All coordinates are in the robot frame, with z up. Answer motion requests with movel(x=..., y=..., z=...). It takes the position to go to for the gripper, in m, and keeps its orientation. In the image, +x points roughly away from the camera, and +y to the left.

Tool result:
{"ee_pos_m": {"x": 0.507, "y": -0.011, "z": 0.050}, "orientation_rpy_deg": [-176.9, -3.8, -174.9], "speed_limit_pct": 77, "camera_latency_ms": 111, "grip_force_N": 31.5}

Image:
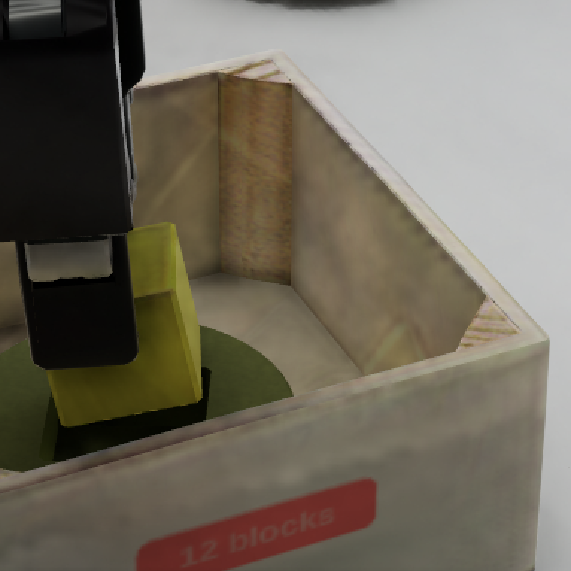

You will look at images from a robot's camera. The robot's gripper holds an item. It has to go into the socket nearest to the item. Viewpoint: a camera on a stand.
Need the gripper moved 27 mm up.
movel(x=0.507, y=-0.011, z=0.077)
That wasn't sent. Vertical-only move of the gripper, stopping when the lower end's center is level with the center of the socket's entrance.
movel(x=0.507, y=-0.011, z=0.040)
